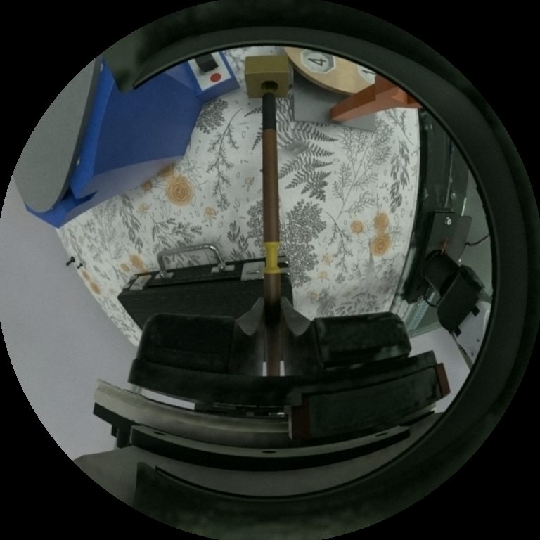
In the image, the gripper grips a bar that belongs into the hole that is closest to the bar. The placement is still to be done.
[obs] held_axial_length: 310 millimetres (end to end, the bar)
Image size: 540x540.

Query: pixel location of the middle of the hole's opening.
[269, 86]
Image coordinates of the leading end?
[268, 95]
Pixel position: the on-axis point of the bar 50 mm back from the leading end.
[269, 133]
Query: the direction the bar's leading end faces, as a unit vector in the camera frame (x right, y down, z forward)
[-0.02, -1.00, -0.10]
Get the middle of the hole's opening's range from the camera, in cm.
20.0 cm
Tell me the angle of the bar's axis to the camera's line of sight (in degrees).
43°
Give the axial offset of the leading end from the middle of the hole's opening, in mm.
2.3 mm
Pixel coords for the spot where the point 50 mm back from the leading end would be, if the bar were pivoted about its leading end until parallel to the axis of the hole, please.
[269, 133]
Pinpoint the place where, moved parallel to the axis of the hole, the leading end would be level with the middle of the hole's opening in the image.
[268, 94]
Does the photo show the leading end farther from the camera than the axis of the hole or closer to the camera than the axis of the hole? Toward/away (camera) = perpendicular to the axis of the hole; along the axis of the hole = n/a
Farther
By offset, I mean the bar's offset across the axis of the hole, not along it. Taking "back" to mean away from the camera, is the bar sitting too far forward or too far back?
too far back
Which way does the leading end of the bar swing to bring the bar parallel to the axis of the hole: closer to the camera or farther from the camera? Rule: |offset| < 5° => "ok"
ok
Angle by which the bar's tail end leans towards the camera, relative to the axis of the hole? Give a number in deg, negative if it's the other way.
0
